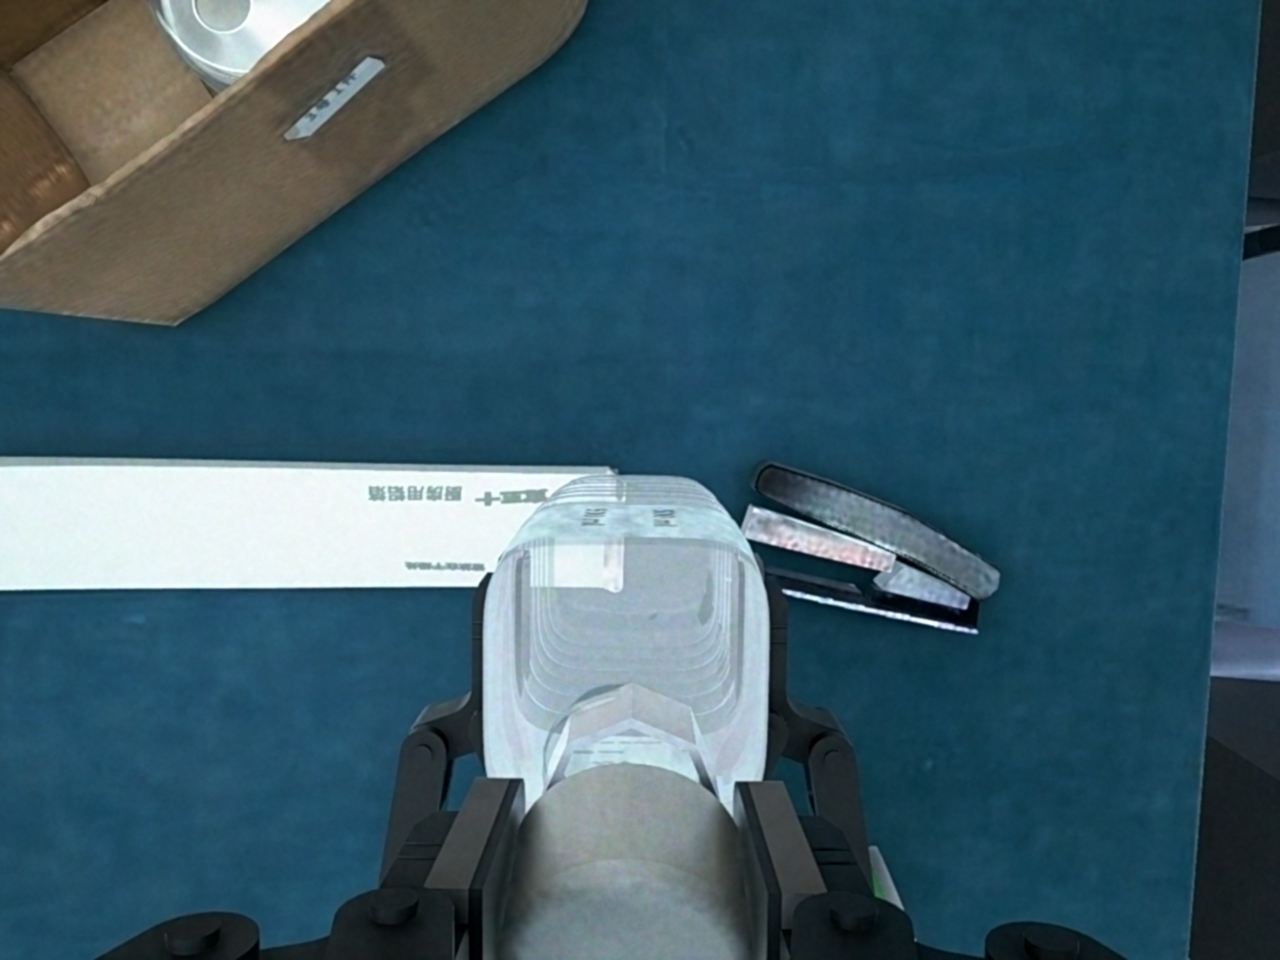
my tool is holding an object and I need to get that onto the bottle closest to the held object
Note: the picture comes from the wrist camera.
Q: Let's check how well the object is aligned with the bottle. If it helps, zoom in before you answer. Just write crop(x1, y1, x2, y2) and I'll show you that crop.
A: crop(440, 610, 790, 960)
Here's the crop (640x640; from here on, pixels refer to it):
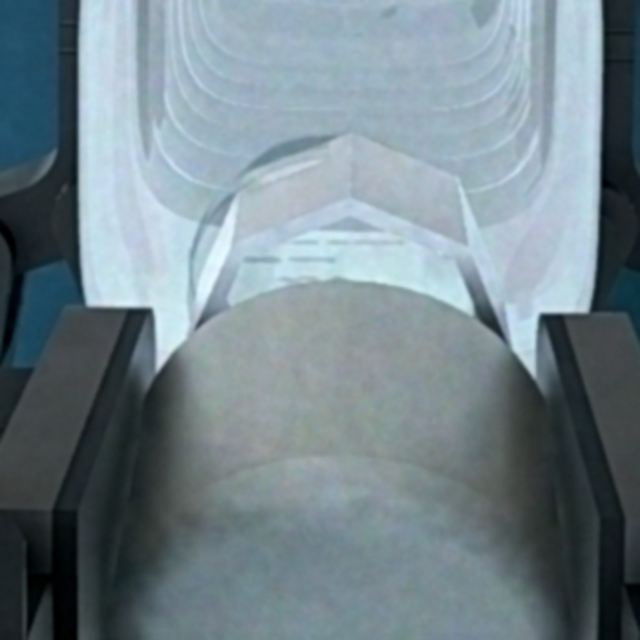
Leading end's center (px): [344, 458]
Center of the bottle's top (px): [348, 360]
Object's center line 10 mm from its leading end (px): [342, 552]
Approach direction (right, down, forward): [0.00, -0.10, 0.99]
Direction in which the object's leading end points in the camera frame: [0.01, -0.33, 0.94]
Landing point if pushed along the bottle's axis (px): [345, 420]

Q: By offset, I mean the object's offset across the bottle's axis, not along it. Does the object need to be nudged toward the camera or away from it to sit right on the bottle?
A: Toward it

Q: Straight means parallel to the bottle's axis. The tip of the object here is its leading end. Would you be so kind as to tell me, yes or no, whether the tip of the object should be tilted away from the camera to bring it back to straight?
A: Yes
